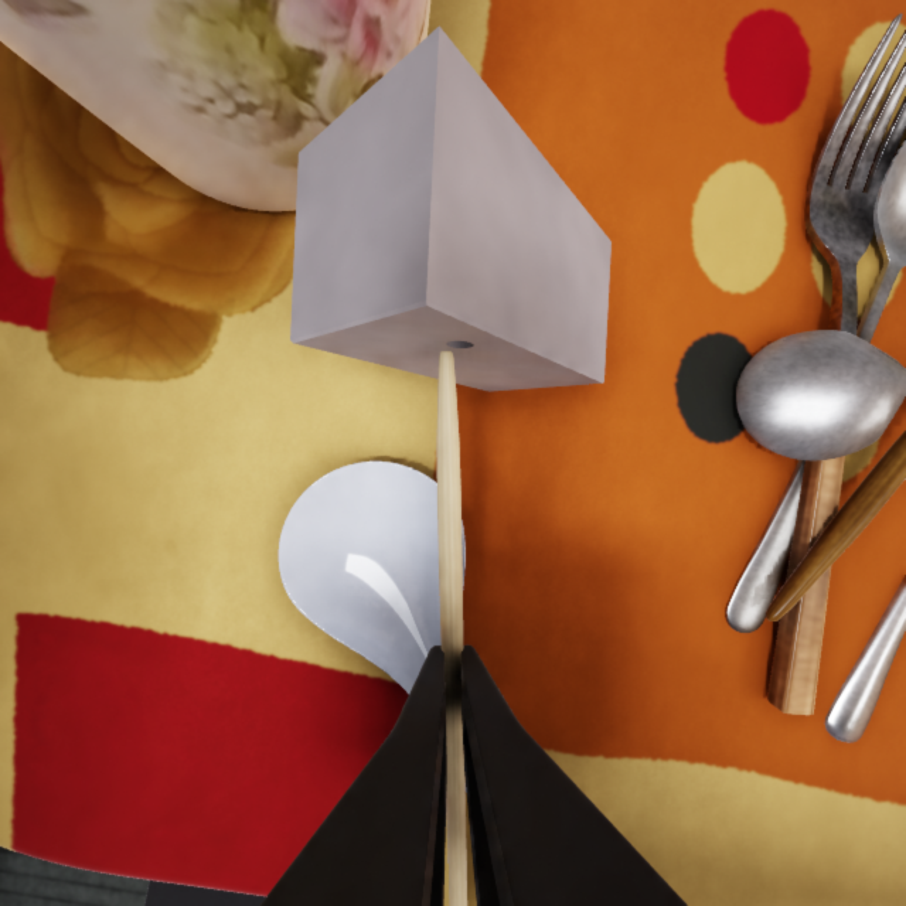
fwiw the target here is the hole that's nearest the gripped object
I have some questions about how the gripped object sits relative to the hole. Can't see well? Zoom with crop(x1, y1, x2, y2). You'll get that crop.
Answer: crop(350, 280, 520, 450)
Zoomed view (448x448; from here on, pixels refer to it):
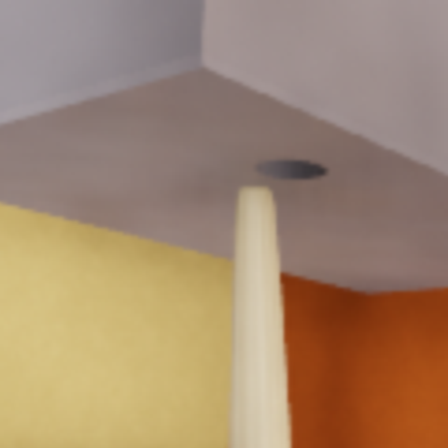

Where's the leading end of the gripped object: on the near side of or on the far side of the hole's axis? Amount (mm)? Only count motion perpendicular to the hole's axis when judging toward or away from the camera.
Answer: Far side, 2.1 mm

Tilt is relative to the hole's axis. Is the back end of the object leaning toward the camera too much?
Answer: No

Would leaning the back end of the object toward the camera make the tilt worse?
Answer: No

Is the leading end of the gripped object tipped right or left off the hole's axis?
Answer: Left

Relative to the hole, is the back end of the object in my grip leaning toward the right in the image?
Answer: Yes

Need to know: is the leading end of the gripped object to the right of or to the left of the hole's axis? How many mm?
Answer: Left, 2.6 mm

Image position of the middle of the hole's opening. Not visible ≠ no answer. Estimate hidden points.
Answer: [290, 170]

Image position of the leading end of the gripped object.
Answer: [254, 186]

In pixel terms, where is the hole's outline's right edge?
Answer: [327, 171]

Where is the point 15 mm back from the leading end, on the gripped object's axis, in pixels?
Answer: [259, 387]

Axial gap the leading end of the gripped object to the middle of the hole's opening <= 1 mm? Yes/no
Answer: Yes

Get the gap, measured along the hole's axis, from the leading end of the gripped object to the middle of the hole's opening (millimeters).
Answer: 0.8 mm

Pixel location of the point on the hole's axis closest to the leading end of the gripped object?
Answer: [290, 181]
